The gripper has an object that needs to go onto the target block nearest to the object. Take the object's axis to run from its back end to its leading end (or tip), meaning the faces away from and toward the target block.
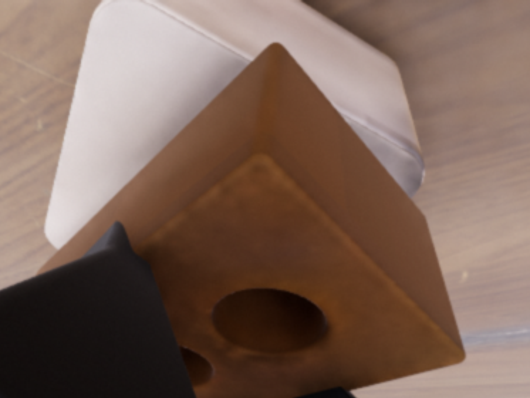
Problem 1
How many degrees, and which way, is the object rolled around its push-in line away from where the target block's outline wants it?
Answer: 17° clockwise.
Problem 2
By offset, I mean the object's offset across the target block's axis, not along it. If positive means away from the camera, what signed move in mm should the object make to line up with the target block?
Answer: +4.6 mm
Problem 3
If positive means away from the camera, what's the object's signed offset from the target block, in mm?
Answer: -4.6 mm
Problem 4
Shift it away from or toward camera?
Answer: Away
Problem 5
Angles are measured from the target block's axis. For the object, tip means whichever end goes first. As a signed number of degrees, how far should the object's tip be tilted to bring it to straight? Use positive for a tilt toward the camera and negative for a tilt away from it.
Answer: +4°
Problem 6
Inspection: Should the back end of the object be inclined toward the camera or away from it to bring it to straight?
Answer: The back end should be inclined 4° away from the camera.
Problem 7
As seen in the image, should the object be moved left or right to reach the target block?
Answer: Left
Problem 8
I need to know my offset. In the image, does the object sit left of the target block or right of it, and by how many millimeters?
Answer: Right of it, 0.9 mm
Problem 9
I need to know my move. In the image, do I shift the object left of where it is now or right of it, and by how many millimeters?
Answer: Left of it, 0.9 mm
